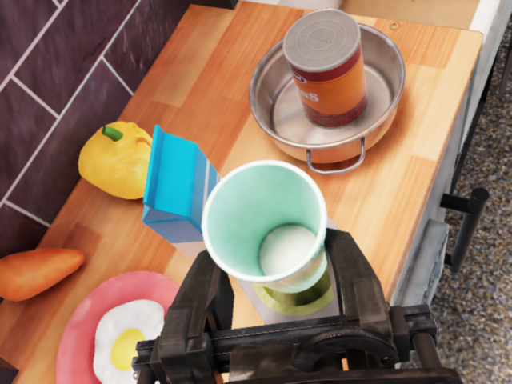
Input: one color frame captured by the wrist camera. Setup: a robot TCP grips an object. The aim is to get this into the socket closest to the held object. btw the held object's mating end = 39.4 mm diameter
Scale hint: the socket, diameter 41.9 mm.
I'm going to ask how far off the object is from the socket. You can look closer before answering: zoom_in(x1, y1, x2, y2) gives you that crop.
zoom_in(190, 150, 390, 350)
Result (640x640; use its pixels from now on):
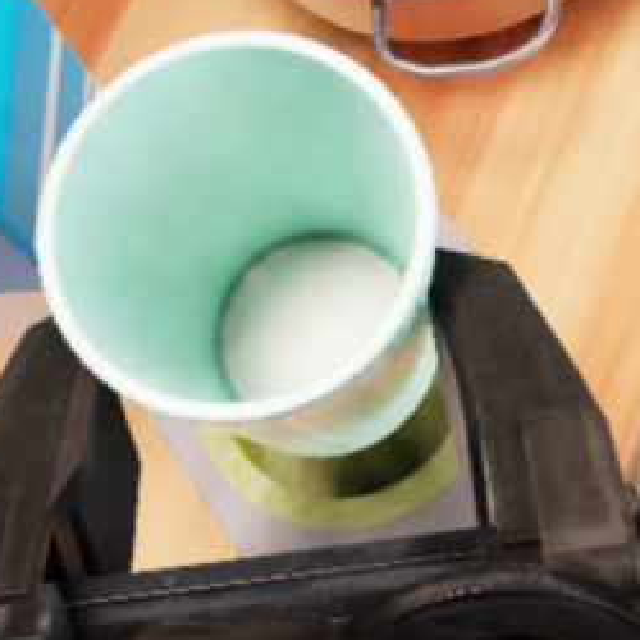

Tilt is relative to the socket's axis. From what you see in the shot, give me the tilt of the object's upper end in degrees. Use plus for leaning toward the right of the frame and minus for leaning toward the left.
3°

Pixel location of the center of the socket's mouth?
(339,371)

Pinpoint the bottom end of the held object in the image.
(321,338)

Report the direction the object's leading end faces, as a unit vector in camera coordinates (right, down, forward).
[0.23, 0.34, 0.91]

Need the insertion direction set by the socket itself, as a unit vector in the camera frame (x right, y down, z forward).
[0.28, 0.43, 0.86]

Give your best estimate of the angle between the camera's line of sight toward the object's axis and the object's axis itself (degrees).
15

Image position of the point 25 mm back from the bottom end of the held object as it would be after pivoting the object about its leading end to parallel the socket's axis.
(284,284)

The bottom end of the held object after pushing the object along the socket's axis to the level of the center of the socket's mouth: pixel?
(342,367)

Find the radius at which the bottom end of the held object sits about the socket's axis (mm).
0.8
